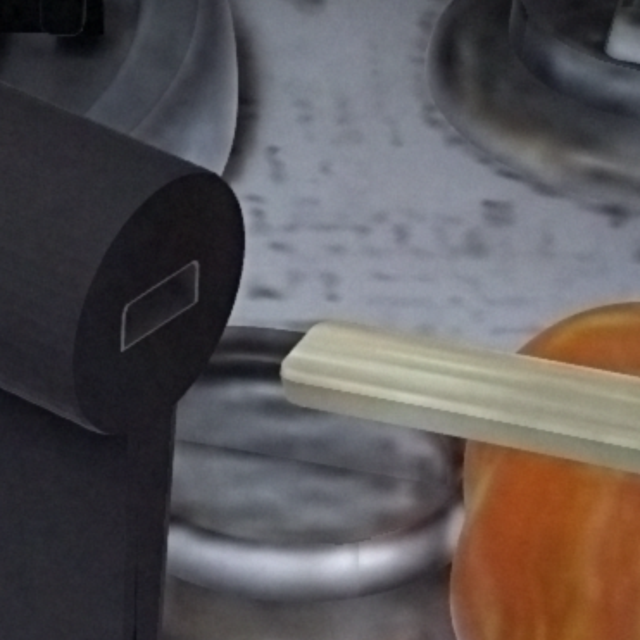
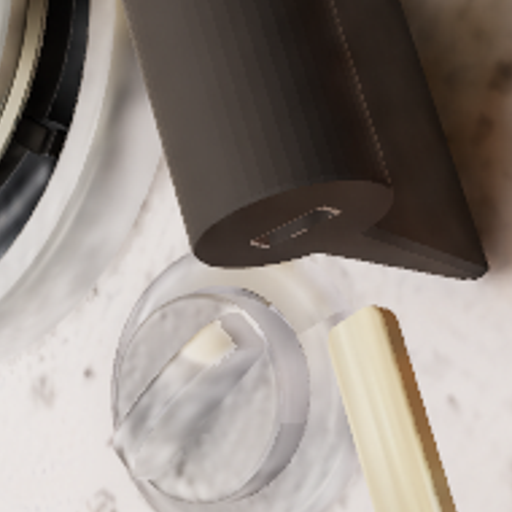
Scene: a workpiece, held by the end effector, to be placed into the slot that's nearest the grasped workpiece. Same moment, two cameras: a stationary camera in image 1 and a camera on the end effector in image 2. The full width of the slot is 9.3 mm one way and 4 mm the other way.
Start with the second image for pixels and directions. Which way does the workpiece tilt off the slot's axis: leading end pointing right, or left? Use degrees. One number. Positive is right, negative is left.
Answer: 1

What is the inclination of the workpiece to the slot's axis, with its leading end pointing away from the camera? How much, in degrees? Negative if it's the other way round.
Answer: 12

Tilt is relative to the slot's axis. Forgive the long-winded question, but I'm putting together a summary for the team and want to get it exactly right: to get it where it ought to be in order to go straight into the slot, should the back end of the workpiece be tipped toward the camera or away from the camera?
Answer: Away

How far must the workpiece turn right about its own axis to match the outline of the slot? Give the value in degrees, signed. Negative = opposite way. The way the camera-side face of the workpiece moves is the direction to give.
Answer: 10

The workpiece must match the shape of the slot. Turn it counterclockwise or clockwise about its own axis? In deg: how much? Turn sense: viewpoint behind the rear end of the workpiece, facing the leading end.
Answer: Clockwise, 10 deg
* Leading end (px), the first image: (301, 357)
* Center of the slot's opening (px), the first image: (160, 304)
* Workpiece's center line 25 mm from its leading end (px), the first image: (573, 410)
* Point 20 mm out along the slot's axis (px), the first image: (360, 394)
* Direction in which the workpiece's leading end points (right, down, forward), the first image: [-0.82, -0.18, 0.54]
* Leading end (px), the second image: (357, 319)
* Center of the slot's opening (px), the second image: (294, 227)
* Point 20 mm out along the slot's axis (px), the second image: (346, 400)
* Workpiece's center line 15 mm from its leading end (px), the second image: (394, 448)
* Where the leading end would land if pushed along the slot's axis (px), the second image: (325, 218)
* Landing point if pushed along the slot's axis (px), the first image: (183, 305)
